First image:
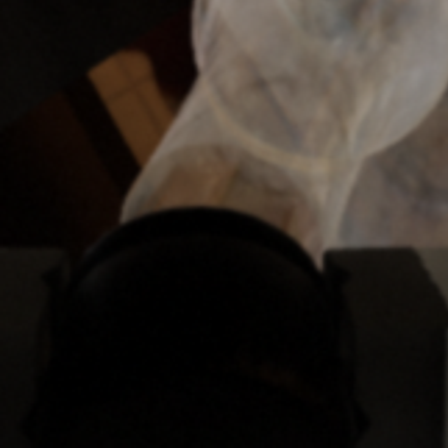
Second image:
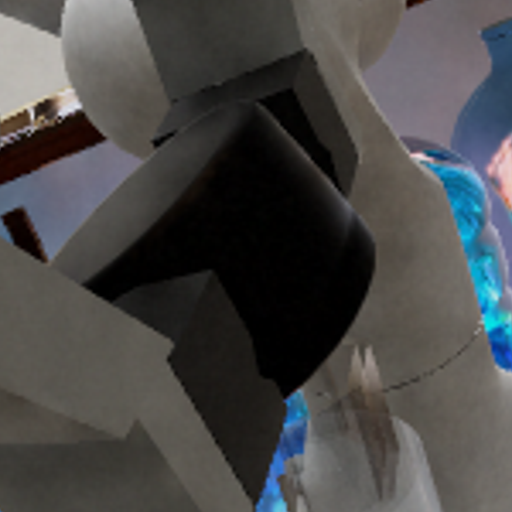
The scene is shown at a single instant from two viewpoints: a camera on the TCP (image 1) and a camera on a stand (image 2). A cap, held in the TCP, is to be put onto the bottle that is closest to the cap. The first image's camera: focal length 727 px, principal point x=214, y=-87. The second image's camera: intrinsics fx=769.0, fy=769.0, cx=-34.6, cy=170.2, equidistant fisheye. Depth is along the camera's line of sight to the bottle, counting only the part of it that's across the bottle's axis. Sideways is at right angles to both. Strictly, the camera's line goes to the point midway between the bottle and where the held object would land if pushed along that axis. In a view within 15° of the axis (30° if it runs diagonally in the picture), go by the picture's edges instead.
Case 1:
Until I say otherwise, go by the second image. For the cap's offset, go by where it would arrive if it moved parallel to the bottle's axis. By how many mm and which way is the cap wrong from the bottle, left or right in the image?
1 mm right

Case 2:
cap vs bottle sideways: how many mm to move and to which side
1 mm, left

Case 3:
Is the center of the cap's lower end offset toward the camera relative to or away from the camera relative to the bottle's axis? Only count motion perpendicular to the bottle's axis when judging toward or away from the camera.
Toward

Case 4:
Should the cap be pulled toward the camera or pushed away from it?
pushed

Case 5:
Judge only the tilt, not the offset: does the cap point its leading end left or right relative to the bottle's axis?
Right

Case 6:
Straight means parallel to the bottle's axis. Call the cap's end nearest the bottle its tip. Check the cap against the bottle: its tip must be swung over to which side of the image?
Left

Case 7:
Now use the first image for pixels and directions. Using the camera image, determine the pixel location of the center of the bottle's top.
x=195, y=297

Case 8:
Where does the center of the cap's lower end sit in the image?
x=196, y=312

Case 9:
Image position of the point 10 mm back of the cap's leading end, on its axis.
x=196, y=396

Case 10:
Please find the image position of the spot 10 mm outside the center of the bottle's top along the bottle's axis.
x=171, y=348

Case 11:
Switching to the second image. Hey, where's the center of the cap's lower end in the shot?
x=253, y=332

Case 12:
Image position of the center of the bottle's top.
x=259, y=387

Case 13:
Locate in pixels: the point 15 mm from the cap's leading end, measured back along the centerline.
x=150, y=224

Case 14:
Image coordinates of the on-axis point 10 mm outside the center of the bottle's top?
x=227, y=302

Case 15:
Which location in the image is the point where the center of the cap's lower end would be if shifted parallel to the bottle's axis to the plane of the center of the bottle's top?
x=275, y=394

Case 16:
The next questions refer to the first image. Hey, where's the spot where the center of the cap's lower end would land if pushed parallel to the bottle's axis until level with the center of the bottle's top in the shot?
x=211, y=278

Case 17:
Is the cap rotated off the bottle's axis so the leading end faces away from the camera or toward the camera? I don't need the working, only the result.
Toward

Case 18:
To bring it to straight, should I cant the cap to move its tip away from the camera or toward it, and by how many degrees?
Tip away from the camera, 9°
